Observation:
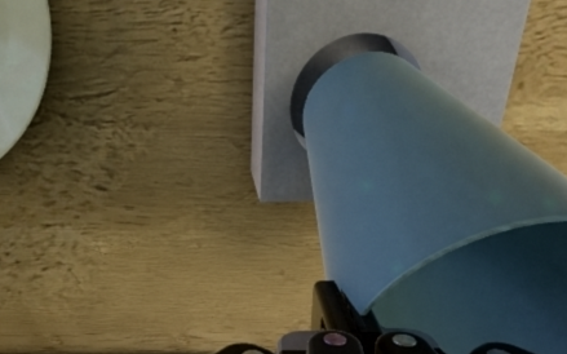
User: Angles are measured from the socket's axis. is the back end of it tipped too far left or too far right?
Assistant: right
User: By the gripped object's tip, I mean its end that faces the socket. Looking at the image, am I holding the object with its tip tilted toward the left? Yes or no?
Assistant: Yes
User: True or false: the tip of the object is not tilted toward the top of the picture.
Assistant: False
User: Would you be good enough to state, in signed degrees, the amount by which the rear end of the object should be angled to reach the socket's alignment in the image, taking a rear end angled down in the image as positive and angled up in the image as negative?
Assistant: -14°
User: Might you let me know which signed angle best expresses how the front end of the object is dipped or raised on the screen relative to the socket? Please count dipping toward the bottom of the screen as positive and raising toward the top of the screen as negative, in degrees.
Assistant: -14°
